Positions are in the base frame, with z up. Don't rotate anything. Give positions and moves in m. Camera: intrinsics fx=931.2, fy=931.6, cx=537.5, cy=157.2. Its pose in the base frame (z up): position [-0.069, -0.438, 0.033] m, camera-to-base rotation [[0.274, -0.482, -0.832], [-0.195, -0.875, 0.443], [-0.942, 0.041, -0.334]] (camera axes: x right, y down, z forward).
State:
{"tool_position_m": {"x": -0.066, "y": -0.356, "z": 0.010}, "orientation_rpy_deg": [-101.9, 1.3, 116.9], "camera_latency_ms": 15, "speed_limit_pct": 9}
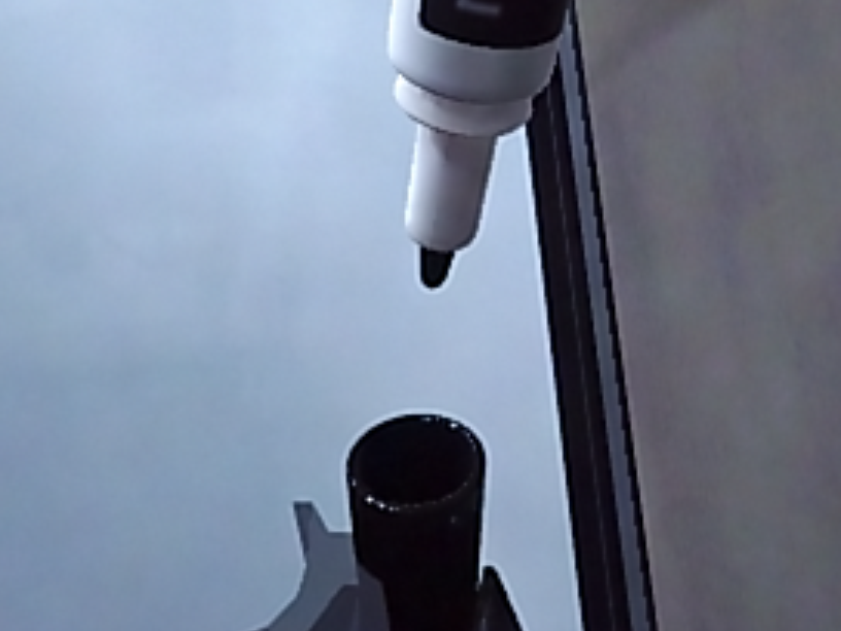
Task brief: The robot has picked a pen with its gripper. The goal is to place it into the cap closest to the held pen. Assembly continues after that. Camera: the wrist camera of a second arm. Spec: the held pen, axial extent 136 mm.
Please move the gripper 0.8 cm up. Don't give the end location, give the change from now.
{"x": 0.000, "y": 0.000, "z": 0.008}
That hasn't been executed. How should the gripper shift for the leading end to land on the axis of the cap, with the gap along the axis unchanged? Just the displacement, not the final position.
{"x": 0.005, "y": -0.007, "z": 0.004}
